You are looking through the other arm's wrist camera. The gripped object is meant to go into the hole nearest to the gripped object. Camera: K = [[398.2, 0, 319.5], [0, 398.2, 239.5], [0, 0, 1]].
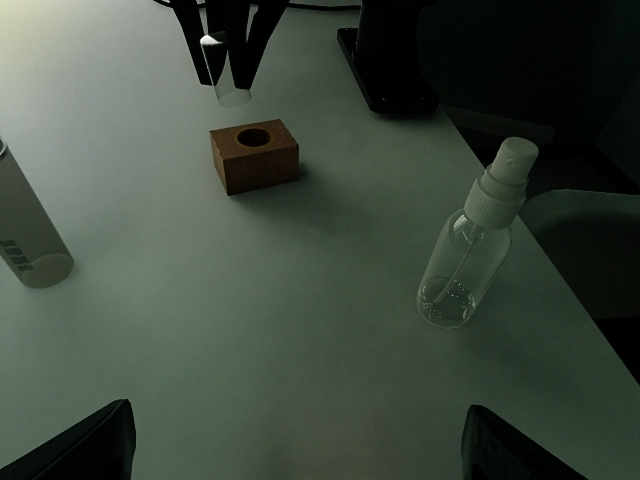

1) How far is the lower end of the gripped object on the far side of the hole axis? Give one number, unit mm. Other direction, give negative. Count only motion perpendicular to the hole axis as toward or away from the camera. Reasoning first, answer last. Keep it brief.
Lower end at (234, 99), hole at (254, 137)
Gap along the axis ≈ 26.8 mm
Pushed straight in, it lands at (238, 133)
Its miss has a component of 4.7 px away from the camera
Scale that way ≈ 0.73 px/mm
Offset = 4.7 / 0.73 = 6.4 mm
Answer: 6.4
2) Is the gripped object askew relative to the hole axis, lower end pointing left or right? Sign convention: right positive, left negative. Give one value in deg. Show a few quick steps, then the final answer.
Lower end at (234, 99)
30 mm back along its center line: (222, 55)
If it were straight, that would be at (230, 54)
The difference has a component of 7.4 px left
At about 1.59 px/mm, that's 7.4 / 1.59 = 4.7 mm
Its tail end leans asin(4.7 / 30) = 9° that way, so its lower end points right
Answer: 9
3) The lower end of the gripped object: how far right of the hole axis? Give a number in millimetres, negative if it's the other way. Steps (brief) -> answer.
Lower end at (234, 99), hole at (254, 137)
Gap along the axis ≈ 26.8 mm
Pushed straight in, it lands at (238, 133)
Its miss has a component of 15.7 px left
Scale that way ≈ 1.37 px/mm
Offset = 15.7 / 1.37 = 11.5 mm
Answer: -11.5
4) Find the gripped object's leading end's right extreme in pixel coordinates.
(251, 96)
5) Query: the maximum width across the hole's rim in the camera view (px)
34
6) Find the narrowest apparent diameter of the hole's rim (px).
18
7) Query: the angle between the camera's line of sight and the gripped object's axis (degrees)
65
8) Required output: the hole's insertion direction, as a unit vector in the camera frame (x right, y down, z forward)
[-0.06, 0.69, 0.72]
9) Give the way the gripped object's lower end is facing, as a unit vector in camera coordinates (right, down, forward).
[0.10, 0.69, 0.72]
